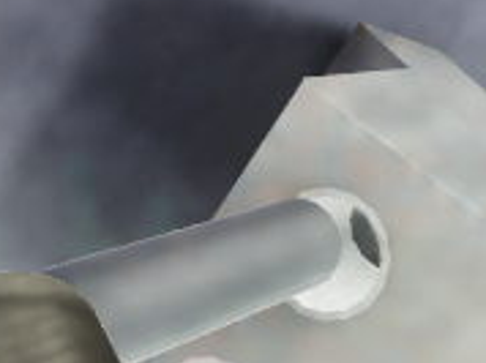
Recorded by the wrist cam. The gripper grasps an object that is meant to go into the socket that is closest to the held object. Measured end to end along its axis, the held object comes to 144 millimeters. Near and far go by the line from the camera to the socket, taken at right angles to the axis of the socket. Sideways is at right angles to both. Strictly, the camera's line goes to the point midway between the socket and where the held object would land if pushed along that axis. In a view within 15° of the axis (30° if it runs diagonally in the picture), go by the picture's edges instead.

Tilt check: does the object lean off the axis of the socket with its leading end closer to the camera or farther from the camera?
Closer

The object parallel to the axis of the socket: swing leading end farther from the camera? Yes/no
Yes

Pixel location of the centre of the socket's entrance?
[325, 254]

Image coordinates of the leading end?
[308, 241]

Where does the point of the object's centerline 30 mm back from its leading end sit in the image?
[164, 294]

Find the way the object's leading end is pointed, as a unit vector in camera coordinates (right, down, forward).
[0.56, -0.19, 0.80]

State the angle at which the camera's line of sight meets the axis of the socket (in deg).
22 degrees

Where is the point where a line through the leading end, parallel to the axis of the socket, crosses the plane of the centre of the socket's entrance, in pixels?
[322, 235]

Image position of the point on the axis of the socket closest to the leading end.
[311, 261]

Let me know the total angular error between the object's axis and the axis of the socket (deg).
8 degrees
